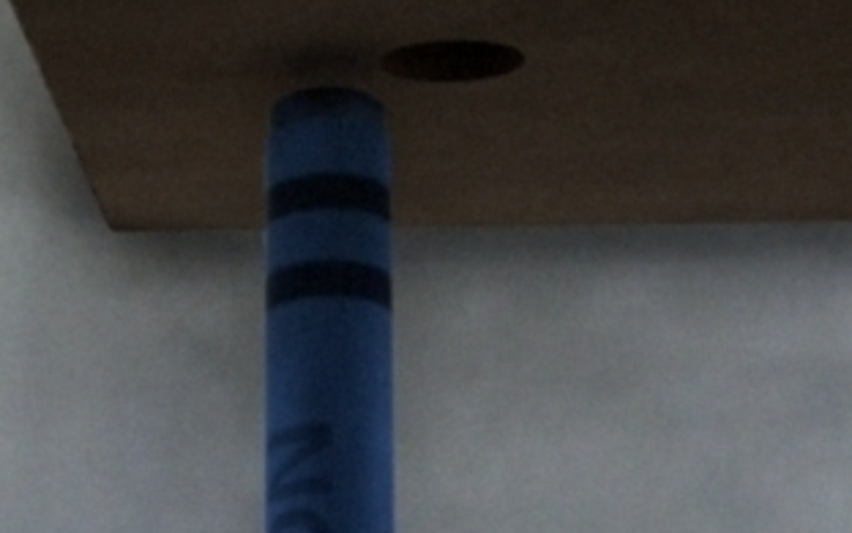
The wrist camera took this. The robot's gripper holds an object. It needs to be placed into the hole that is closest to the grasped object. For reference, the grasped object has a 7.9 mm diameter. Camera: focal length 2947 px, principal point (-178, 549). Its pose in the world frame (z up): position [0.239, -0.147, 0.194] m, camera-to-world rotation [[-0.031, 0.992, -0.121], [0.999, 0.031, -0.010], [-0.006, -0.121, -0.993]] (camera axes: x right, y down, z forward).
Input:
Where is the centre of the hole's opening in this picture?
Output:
(450, 61)
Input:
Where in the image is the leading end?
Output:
(327, 107)
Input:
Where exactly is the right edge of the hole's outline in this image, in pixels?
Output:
(525, 60)
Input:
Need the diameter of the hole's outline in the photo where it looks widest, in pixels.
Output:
148
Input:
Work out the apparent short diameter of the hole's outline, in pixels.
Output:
41
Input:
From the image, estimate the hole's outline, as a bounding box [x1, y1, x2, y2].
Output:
[377, 40, 525, 81]
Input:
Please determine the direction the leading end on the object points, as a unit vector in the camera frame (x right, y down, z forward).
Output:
[0.04, -0.96, 0.29]
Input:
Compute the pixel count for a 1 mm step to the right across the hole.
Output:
16.2
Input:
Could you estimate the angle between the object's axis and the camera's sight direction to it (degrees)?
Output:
65
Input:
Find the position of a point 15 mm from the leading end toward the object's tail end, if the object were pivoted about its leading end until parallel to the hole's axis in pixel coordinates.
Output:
(324, 340)
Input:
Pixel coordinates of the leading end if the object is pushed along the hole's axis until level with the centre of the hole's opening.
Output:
(327, 64)
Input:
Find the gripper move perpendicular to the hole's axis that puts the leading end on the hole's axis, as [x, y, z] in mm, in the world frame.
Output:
[0.0, 7.6, 1.4]
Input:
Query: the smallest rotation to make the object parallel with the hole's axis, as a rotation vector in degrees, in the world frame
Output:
[0, 10, 1]
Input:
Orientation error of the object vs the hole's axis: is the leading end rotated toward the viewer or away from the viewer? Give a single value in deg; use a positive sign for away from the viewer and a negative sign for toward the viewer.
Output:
10
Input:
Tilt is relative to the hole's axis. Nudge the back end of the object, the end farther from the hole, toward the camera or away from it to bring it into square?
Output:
Away from it
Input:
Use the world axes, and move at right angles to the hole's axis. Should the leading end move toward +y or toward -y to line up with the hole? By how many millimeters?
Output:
7.6 mm +y
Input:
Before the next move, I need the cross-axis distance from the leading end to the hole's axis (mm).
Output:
7.7
